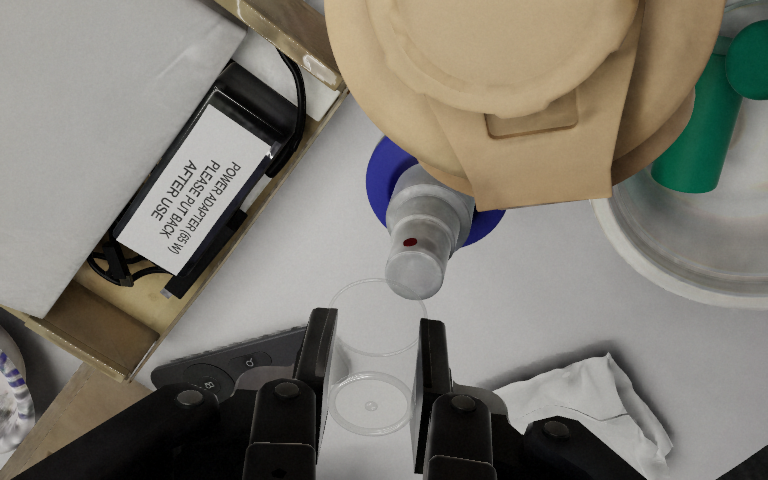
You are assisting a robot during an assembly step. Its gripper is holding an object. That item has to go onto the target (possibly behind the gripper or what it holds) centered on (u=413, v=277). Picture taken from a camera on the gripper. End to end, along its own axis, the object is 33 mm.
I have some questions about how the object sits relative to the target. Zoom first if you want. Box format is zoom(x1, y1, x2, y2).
zoom(300, 190, 520, 410)
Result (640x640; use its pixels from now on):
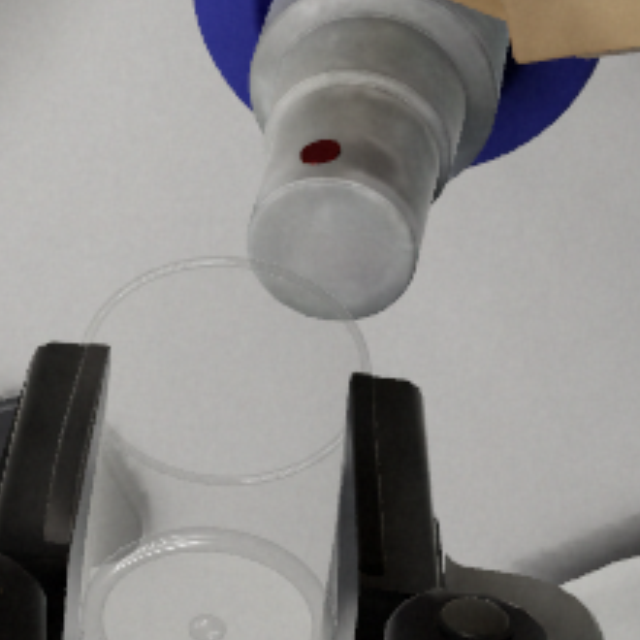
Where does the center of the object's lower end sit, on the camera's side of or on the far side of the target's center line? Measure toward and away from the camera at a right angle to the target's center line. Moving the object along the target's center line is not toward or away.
Far side
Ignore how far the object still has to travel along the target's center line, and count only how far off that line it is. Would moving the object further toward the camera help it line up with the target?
Yes
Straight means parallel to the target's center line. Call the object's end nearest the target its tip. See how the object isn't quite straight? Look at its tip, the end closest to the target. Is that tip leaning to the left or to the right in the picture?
Left
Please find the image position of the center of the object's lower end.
(225, 371)
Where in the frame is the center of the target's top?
(330, 253)
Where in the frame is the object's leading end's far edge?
(196, 478)
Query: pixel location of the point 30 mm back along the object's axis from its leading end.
(208, 603)
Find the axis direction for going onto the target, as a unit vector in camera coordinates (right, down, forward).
[0.18, -0.53, 0.83]
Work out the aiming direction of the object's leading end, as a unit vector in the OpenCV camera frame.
[0.04, -0.55, 0.83]
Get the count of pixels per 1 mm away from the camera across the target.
8.1
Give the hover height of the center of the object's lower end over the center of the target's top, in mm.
18.4 mm
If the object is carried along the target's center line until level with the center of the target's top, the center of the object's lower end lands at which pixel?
(259, 259)
